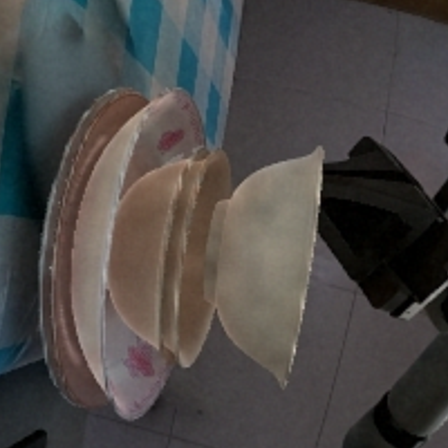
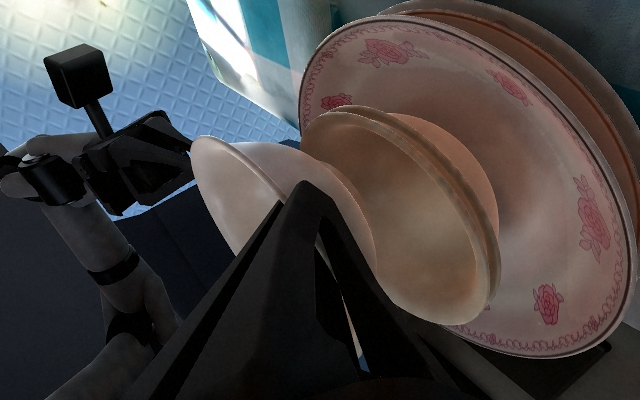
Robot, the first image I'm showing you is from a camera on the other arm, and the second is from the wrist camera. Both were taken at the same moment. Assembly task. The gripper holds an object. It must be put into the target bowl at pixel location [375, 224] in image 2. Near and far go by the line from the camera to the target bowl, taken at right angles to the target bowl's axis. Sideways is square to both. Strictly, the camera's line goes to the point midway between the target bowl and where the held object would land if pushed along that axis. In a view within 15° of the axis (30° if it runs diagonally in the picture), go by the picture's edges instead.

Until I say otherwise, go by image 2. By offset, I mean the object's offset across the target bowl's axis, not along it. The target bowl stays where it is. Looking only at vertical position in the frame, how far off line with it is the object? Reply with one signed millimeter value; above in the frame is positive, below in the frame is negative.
+20 mm

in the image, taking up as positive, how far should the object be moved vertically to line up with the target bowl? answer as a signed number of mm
-20 mm

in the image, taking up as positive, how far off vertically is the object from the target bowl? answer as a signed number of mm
+20 mm

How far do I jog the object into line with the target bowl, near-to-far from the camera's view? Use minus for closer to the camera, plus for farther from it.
-9 mm

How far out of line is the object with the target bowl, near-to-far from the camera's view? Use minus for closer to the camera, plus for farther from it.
+9 mm

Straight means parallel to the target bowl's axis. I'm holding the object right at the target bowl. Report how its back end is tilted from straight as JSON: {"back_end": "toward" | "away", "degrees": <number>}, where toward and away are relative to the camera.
{"back_end": "toward", "degrees": 3}
